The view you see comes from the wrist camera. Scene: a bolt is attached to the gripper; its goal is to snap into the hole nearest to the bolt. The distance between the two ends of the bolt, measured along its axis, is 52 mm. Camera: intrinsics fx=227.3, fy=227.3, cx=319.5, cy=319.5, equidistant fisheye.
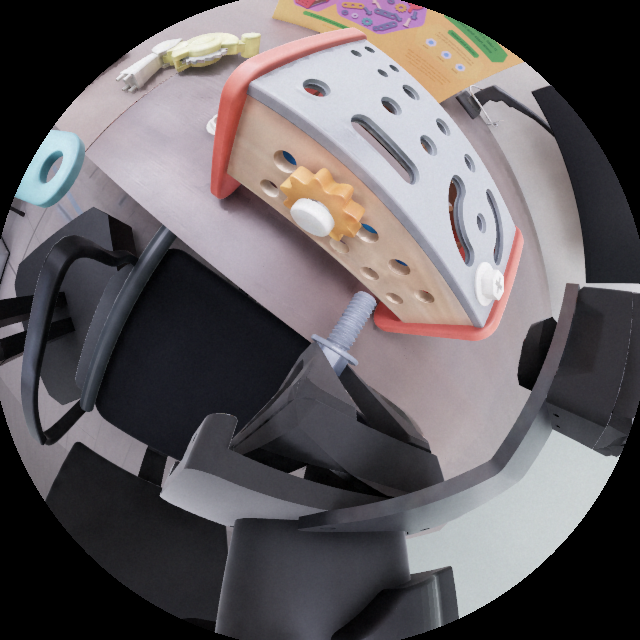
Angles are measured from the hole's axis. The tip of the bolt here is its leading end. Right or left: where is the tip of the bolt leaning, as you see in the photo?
right
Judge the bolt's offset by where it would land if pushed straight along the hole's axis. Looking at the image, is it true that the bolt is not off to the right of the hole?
Yes
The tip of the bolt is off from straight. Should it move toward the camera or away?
away
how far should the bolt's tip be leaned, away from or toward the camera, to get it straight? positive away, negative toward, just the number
+4°
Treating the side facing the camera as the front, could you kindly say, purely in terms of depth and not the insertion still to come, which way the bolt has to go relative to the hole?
Toward the back
